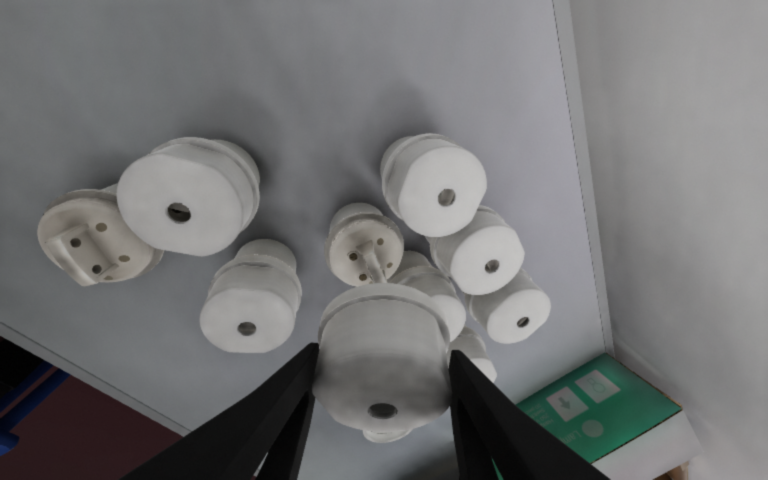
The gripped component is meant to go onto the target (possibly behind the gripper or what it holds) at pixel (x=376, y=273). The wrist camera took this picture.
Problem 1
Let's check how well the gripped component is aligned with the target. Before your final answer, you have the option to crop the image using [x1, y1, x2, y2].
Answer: [250, 260, 460, 470]
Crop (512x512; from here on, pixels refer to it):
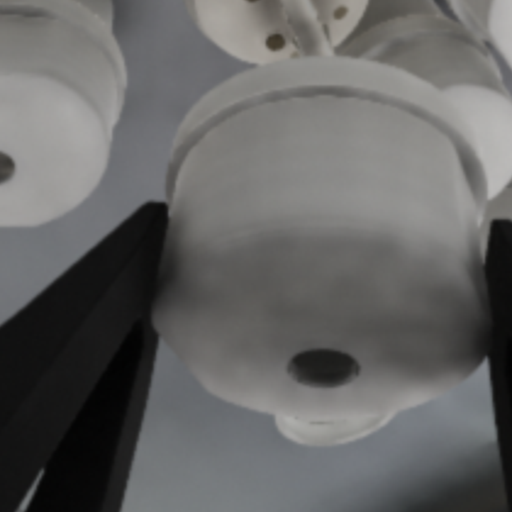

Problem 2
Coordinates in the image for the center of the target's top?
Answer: (309, 34)

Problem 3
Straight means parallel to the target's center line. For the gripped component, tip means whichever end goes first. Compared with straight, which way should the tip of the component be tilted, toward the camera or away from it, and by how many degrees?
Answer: Away from the camera, 3°

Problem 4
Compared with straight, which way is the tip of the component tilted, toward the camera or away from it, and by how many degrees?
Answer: Toward the camera, 3°

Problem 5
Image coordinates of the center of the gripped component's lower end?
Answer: (326, 172)

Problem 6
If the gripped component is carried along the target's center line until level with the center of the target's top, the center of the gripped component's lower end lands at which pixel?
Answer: (288, 36)

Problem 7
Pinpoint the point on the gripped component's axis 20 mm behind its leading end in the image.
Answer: (324, 286)

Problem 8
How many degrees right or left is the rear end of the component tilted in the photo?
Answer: 13° left.

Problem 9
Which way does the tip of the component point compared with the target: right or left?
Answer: Right

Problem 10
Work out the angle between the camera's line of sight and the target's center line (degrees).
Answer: 34
